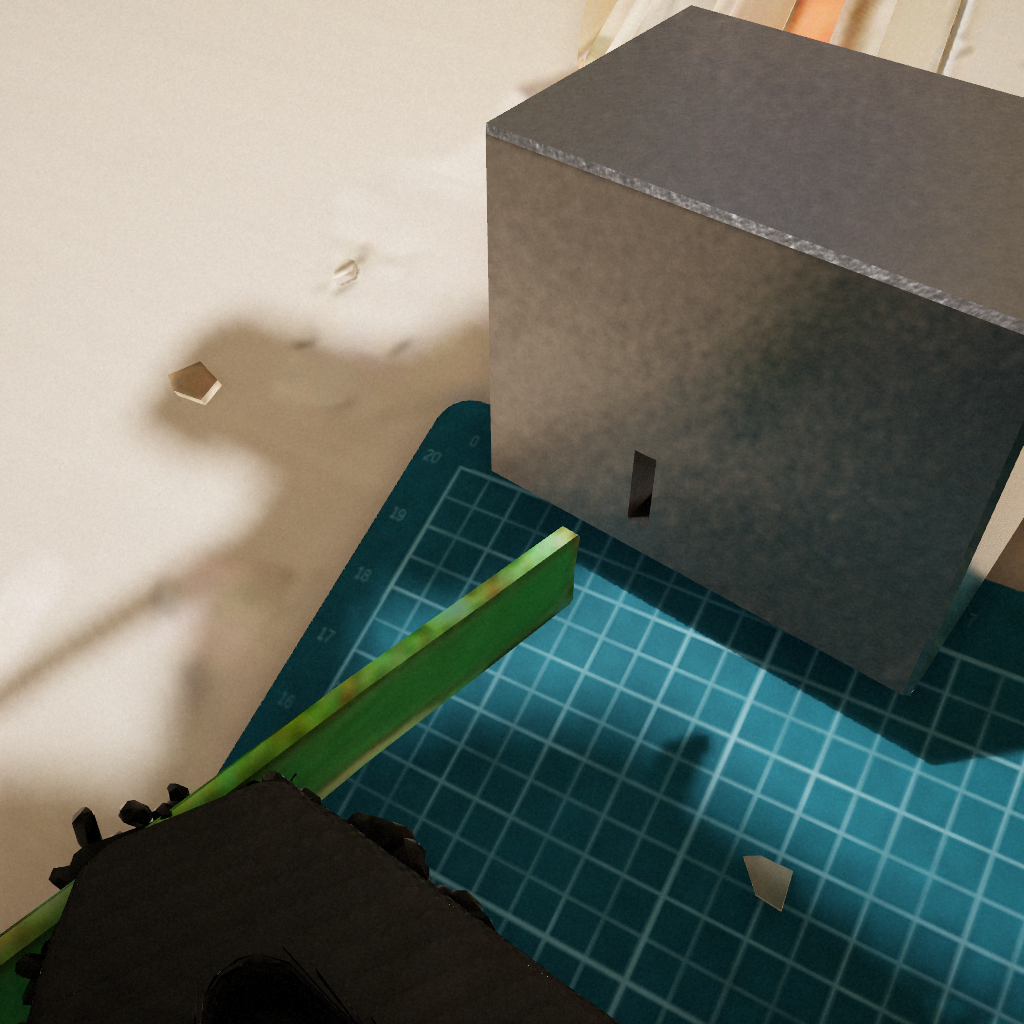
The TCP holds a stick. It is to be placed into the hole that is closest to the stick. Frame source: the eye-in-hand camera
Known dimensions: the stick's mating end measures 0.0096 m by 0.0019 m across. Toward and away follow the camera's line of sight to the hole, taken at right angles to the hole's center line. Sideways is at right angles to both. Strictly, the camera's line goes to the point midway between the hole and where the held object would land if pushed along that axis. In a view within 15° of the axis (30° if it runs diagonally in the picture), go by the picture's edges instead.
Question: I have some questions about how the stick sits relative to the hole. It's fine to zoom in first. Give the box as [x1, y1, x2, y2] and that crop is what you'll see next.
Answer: [270, 300, 890, 920]
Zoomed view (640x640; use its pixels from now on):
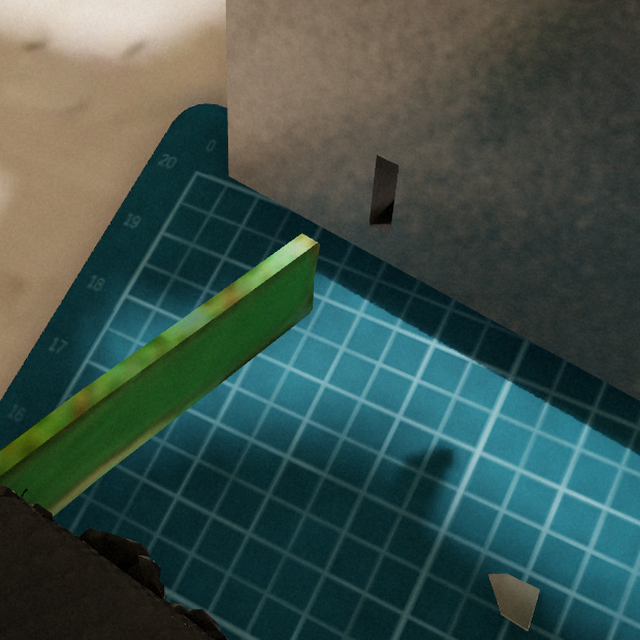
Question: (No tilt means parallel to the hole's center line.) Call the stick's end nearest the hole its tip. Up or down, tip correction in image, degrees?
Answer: Up 6°
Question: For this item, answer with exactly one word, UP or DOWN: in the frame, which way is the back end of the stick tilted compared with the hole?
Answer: UP
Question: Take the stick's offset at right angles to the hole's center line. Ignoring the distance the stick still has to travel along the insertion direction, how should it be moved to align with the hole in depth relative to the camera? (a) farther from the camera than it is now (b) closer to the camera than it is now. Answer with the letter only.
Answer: a
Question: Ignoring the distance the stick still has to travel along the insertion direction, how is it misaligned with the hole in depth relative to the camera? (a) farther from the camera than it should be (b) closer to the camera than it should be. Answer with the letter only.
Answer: b
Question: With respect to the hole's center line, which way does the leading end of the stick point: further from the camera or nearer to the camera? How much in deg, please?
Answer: 5° further
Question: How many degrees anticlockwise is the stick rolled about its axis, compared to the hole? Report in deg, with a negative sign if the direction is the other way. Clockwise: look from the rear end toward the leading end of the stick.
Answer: +1
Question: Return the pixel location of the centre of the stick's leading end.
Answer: [310, 271]
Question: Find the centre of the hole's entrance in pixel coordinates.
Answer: [383, 196]
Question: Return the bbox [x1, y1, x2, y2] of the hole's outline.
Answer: [368, 154, 399, 235]
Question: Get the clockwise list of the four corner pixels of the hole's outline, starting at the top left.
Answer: [376, 154], [399, 165], [389, 235], [368, 224]
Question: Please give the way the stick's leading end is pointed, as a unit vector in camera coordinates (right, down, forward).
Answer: [0.65, -0.44, 0.61]
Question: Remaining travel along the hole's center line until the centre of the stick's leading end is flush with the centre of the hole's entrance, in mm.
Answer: 16.5 mm
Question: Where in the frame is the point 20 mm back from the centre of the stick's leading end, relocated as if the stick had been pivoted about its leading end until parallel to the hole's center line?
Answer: [171, 409]
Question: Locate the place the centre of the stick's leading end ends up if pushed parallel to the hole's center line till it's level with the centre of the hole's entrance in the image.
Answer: [404, 177]
